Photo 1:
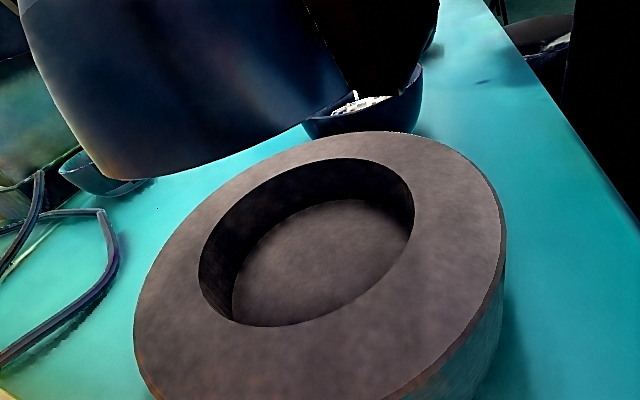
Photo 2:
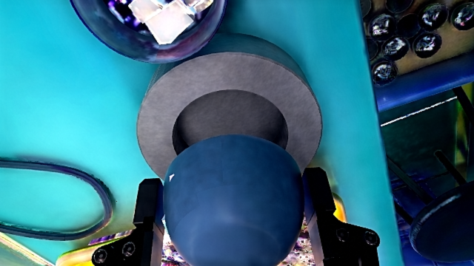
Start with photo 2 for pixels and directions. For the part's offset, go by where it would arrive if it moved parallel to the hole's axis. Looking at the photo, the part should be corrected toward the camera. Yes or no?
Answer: No
